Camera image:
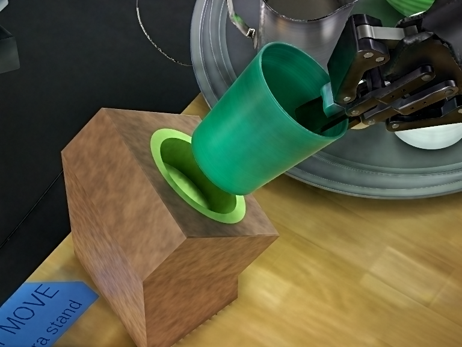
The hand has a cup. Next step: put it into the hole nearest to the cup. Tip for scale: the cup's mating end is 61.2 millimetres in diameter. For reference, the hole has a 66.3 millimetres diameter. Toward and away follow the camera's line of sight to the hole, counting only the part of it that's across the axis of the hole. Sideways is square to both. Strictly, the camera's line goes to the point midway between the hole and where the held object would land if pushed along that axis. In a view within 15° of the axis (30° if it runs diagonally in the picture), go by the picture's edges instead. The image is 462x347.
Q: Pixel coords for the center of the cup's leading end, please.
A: (222, 161)

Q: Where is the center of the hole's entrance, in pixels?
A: (198, 175)

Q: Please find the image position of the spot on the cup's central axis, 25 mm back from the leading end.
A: (246, 140)

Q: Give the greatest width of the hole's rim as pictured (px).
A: 99 px

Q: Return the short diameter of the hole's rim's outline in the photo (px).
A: 43 px

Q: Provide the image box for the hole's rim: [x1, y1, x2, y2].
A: [160, 137, 236, 213]

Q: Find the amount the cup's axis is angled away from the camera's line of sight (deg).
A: 57°

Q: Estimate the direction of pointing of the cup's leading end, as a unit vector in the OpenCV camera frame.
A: [-0.63, 0.55, 0.55]

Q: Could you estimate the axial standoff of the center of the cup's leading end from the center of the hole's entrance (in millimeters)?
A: 21.2 mm

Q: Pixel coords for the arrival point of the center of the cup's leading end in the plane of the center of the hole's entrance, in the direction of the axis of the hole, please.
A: (202, 181)

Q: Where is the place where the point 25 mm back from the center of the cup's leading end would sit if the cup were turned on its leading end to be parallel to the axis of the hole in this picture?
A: (247, 136)

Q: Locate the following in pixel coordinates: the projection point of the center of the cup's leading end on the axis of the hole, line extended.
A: (219, 154)

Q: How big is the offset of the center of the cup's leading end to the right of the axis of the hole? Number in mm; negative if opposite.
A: +4.8

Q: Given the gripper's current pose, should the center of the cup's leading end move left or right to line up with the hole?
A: Left

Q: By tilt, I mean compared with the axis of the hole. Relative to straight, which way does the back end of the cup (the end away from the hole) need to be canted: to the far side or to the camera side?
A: Far side

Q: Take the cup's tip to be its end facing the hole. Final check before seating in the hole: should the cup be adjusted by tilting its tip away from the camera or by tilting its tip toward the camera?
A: It should be adjusted by tilting its tip 9° toward the camera.

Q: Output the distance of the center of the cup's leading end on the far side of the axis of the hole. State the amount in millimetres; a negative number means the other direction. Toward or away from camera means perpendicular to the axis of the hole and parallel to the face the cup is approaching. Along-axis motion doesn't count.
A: -3.0

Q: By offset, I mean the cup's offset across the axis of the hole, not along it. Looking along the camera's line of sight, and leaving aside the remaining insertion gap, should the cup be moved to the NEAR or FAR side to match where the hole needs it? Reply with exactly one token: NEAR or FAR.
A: FAR

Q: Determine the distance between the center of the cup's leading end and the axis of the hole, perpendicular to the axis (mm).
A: 5.7 mm
